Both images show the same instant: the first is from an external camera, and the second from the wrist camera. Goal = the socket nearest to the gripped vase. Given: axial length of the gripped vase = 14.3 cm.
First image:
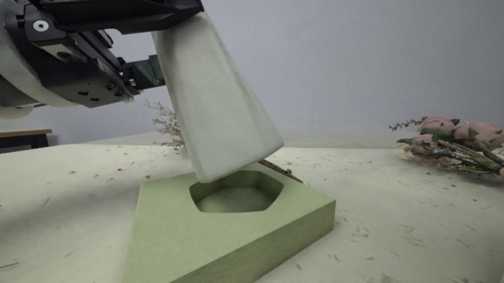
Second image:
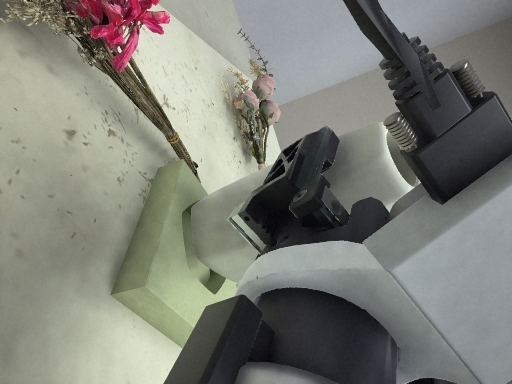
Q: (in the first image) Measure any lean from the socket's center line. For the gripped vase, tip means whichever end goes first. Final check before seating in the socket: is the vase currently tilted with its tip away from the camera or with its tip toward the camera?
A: It is tilted with its tip 14° toward the camera.
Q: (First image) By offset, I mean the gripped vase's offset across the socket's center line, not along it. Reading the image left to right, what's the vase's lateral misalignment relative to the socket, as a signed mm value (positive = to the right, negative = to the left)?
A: +4.9 mm
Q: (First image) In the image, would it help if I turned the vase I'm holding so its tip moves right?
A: No
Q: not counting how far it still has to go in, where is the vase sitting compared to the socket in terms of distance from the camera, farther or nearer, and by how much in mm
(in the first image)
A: farther, 2.3 mm
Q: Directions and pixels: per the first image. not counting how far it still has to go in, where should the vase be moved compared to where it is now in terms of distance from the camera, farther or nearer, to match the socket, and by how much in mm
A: nearer, 2.3 mm
